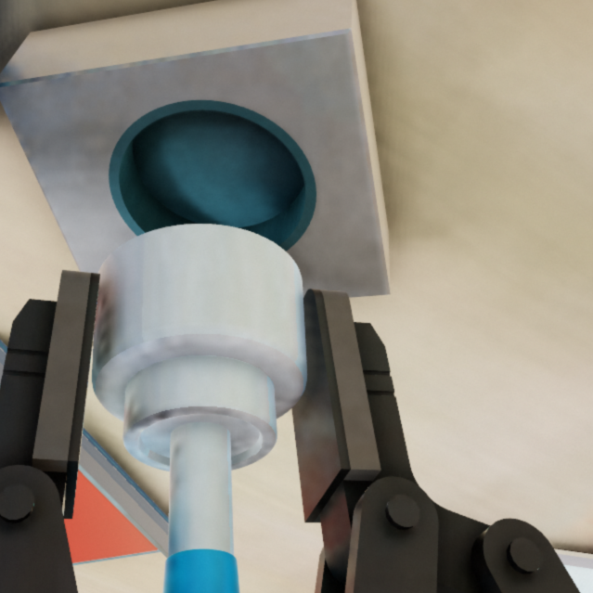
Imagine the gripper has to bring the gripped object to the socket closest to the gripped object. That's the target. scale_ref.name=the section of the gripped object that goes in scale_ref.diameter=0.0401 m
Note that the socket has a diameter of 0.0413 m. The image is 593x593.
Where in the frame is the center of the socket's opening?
(211, 192)

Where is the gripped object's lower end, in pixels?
(199, 289)

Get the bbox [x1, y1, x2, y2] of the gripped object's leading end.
[96, 222, 301, 344]

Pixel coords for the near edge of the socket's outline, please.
(230, 113)

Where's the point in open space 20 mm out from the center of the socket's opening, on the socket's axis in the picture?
(196, 251)

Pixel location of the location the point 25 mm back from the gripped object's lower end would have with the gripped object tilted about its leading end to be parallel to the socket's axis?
(176, 389)

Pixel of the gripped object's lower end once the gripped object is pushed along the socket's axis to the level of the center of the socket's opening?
(219, 203)

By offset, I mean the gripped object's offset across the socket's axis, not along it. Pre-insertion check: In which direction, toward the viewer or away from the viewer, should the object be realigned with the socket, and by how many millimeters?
Toward the viewer, 2.6 mm

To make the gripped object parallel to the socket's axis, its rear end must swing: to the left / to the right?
left

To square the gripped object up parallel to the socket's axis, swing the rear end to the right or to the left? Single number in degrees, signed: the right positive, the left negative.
-11

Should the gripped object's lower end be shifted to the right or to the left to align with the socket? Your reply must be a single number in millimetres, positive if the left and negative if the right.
2.4

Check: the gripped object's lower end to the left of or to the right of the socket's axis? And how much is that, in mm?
right, 2.4 mm

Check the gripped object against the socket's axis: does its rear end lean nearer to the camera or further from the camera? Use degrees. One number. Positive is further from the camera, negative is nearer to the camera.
8

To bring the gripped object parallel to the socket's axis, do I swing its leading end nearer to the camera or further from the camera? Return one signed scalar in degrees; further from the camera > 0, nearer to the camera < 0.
8

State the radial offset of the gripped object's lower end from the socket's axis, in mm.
3.6 mm
